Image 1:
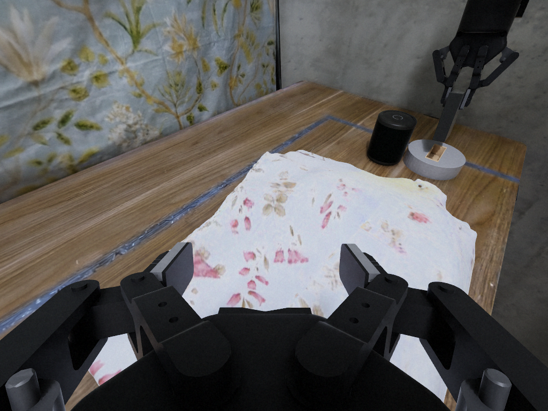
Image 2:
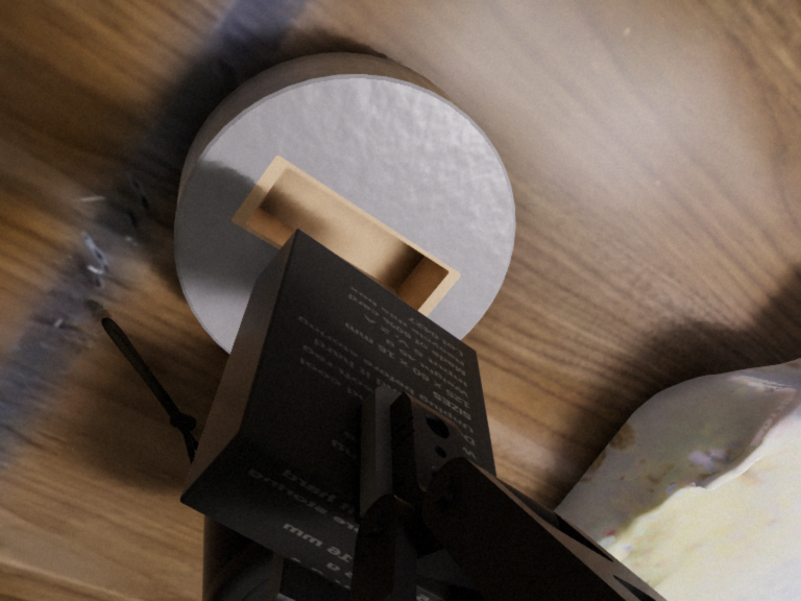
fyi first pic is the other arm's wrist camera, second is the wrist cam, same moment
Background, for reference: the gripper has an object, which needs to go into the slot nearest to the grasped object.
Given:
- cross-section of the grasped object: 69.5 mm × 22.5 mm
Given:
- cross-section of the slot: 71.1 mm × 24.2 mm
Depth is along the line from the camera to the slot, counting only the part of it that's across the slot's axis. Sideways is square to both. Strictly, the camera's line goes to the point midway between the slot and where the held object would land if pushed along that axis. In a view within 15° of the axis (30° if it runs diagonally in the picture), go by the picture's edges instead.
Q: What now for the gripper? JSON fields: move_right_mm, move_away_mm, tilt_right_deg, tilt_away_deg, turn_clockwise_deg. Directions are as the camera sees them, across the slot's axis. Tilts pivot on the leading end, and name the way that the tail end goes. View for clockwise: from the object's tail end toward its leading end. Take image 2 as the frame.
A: {"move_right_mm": 2.0, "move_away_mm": -5.6, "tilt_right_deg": 11, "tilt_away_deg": 3, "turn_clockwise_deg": 0}
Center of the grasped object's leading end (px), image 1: [441, 137]
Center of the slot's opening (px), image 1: [436, 152]
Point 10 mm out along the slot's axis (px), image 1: [438, 148]
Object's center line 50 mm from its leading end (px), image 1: [450, 113]
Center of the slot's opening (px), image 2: [352, 249]
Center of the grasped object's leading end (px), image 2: [369, 316]
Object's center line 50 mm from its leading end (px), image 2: [362, 418]
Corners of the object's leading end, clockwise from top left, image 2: [297, 226], [477, 351], [432, 395], [254, 280]
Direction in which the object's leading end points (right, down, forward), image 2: [0.00, -0.50, 0.87]
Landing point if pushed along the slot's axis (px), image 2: [351, 264]
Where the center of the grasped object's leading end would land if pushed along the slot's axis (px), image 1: [433, 152]
